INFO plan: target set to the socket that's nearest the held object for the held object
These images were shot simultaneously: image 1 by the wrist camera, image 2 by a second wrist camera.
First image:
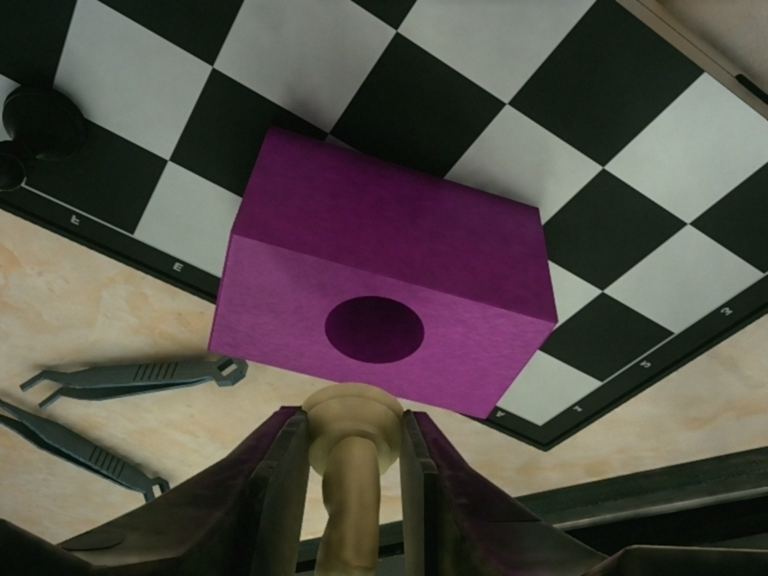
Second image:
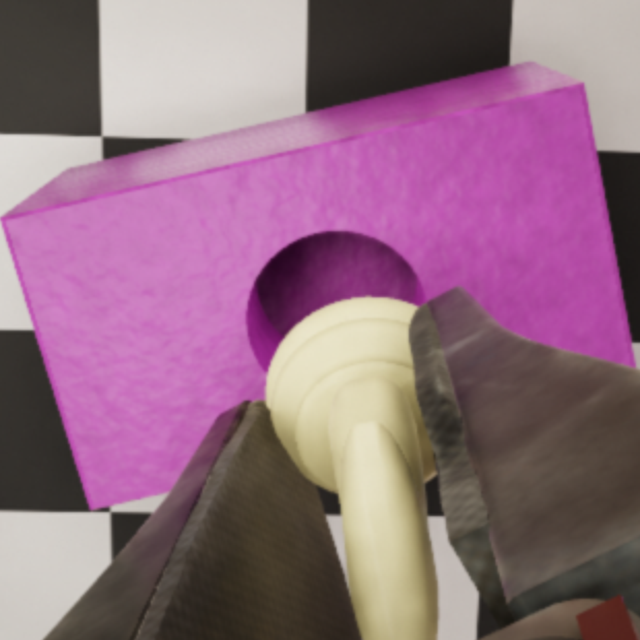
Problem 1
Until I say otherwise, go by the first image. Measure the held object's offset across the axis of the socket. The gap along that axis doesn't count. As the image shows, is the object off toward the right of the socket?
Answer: No
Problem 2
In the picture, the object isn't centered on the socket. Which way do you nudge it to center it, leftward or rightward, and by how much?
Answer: Rightward, 3 mm
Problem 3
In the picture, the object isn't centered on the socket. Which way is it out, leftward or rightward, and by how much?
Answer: Leftward, 3 mm
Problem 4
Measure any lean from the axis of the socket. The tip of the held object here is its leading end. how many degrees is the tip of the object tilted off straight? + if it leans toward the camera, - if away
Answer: -10°
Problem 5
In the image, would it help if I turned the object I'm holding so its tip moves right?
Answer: Yes
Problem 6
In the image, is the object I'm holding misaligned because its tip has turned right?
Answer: No
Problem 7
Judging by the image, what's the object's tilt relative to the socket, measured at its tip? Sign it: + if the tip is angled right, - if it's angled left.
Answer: -3°
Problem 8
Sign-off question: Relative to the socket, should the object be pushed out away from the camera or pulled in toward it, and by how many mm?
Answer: Out away from the camera, 2 mm
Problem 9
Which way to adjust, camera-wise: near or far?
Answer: Far.
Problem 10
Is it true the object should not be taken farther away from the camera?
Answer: No
